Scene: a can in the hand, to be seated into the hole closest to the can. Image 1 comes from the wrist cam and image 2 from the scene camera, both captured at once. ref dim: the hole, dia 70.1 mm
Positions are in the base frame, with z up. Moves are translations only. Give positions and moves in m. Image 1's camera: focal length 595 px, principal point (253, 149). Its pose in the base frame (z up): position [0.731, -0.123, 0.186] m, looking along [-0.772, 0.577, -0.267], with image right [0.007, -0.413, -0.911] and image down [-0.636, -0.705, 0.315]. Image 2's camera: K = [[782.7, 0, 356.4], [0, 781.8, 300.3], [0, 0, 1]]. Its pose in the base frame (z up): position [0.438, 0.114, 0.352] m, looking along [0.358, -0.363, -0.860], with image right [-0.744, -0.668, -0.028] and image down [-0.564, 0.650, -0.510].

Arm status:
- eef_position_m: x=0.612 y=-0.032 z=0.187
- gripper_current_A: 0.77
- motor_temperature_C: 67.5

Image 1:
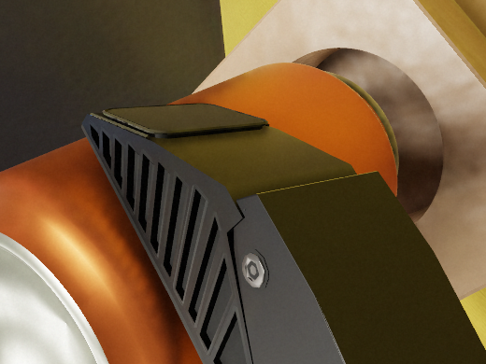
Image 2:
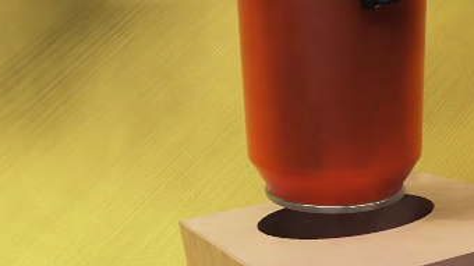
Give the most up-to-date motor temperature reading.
67.5 C
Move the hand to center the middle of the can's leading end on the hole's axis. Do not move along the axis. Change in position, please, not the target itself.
x=-0.001 y=-0.003 z=-0.001
